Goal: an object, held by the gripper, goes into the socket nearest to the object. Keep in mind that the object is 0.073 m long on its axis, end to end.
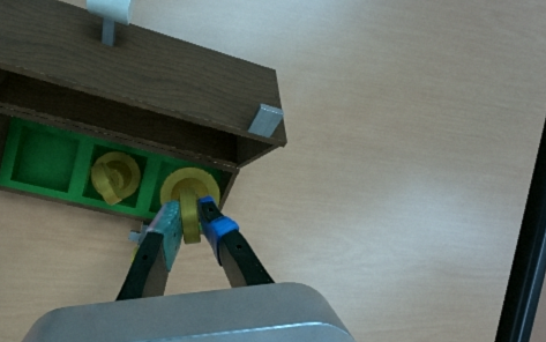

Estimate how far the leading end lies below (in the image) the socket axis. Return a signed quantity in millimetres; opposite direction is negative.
-4.6

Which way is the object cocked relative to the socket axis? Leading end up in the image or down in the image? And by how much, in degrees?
up, 1°

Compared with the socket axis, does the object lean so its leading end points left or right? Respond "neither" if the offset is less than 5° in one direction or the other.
right
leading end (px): (190, 195)
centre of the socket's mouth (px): (180, 192)
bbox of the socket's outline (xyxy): [148, 160, 211, 222]
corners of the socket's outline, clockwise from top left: (161, 160), (211, 173), (198, 222), (148, 211)
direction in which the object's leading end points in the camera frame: [-0.02, -0.12, 0.99]
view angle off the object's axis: 10°

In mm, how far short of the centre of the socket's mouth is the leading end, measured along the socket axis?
Unclear from nearly end-on: probably 42 to 69 mm. A side view would help.
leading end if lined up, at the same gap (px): (186, 202)
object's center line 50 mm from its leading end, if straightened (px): (201, 210)
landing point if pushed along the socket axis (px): (183, 186)
